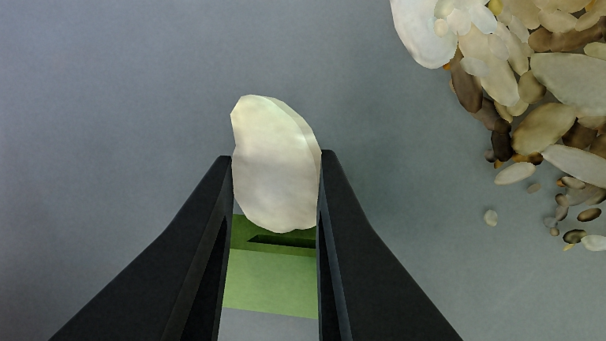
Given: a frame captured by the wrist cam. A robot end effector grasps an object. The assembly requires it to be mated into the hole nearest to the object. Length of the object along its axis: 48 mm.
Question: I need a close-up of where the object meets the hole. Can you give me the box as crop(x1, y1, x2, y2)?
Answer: crop(120, 20, 400, 300)
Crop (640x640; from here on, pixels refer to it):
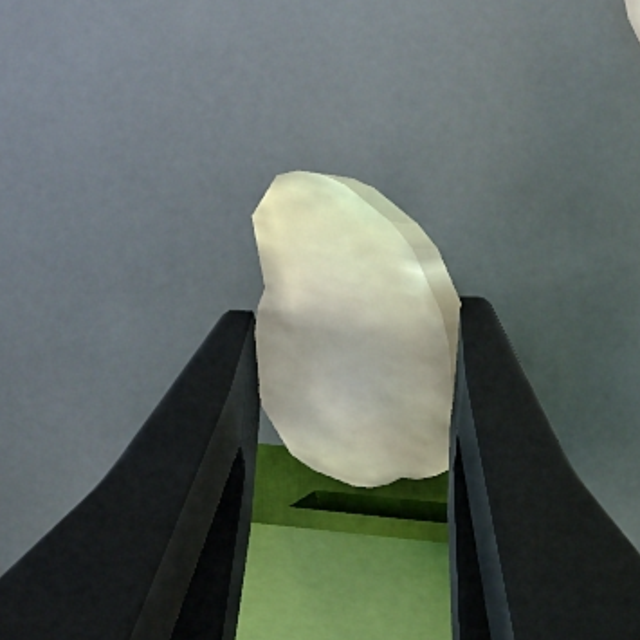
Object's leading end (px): (376, 483)
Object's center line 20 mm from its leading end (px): (358, 372)
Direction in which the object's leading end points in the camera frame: [0.07, 0.72, 0.69]
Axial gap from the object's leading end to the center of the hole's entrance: 1.7 mm
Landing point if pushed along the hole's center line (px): (377, 491)
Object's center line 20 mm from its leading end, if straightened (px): (358, 370)
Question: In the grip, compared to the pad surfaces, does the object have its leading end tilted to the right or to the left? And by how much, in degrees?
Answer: Right, 7 deg
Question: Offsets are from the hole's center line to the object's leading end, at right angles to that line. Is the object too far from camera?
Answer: Yes
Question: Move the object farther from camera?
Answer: No
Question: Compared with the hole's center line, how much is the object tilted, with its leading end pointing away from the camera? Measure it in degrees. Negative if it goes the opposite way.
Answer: 1
